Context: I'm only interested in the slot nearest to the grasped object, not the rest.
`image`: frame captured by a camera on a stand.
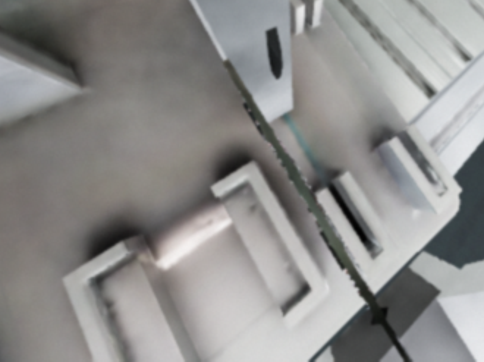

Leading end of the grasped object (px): (238, 84)
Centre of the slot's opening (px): (275, 58)
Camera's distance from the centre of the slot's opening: 8.2 cm
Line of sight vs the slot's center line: 66 degrees
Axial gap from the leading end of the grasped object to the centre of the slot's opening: 2 mm
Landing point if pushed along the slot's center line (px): (235, 79)
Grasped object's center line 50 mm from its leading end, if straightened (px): (339, 252)
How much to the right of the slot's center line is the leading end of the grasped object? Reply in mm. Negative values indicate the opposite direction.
-12
